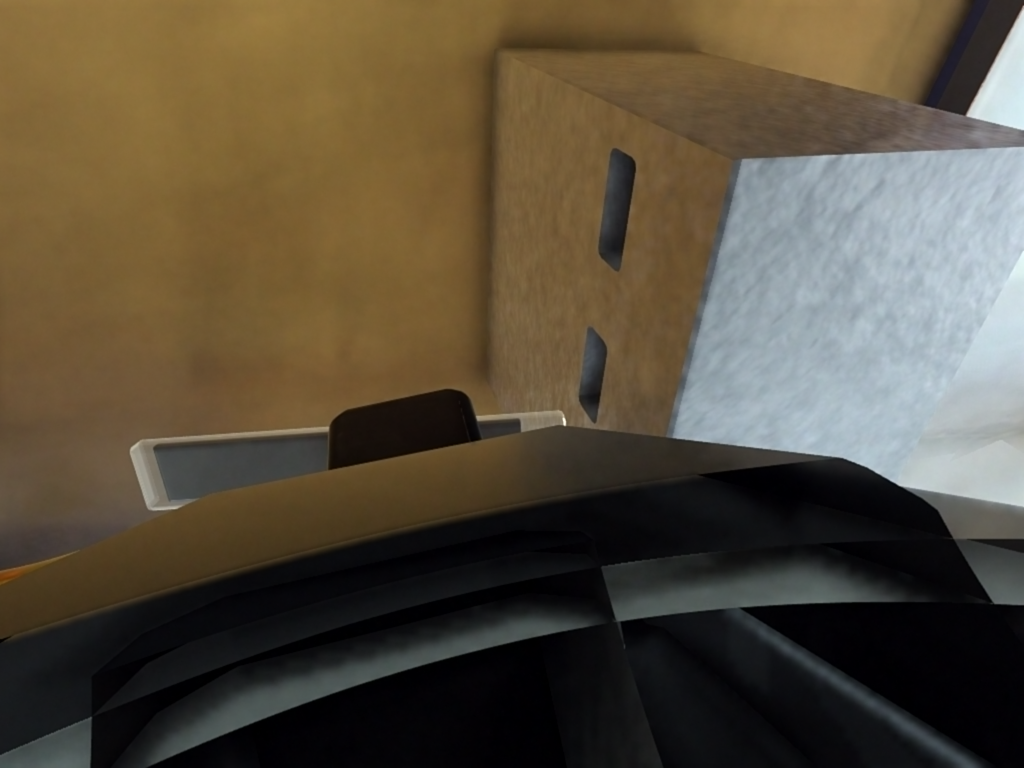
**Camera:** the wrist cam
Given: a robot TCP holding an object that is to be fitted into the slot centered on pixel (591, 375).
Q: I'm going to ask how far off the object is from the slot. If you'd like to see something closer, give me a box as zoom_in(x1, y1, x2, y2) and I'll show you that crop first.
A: zoom_in(370, 220, 750, 600)
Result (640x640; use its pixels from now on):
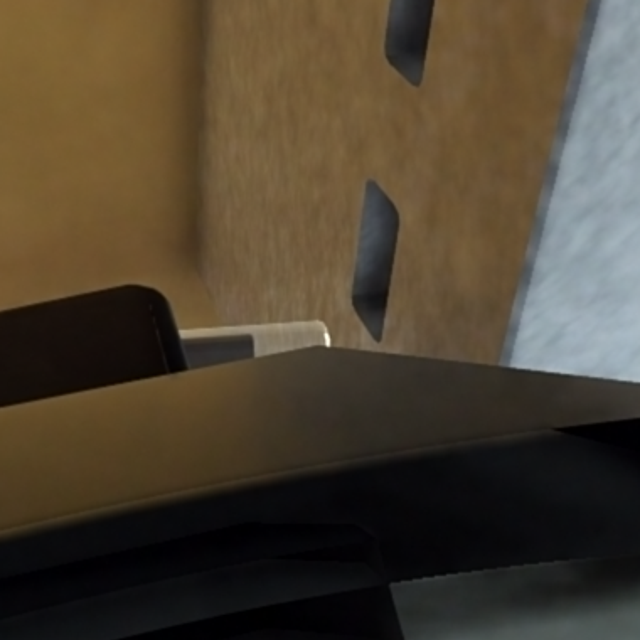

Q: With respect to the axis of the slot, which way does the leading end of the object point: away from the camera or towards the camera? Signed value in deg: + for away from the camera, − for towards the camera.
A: -16

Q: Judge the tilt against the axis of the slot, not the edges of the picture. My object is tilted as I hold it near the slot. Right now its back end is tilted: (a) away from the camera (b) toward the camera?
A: a

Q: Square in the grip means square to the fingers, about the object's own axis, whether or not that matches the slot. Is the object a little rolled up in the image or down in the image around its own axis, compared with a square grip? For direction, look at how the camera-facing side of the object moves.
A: up

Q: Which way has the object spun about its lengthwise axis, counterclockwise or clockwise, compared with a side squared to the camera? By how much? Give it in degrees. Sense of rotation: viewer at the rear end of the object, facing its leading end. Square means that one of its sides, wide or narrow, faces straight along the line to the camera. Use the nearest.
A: clockwise, 26°

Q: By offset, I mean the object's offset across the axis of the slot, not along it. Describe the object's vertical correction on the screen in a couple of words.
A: Move it up

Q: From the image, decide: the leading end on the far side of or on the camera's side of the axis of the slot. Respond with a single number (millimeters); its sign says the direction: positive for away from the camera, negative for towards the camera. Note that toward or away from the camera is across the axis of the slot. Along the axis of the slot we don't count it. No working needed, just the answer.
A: 6.1

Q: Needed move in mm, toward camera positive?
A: 6.1 mm

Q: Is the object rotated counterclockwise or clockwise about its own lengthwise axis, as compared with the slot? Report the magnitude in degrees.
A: counterclockwise, 16°
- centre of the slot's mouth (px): (373, 261)
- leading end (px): (329, 380)
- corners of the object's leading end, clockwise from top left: (325, 317), (329, 333), (334, 444), (329, 424)
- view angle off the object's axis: 86°
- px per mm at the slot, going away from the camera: 4.4
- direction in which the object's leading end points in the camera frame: [1.00, -0.07, -0.01]
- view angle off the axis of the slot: 67°
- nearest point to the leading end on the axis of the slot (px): (333, 267)
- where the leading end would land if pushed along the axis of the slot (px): (367, 373)
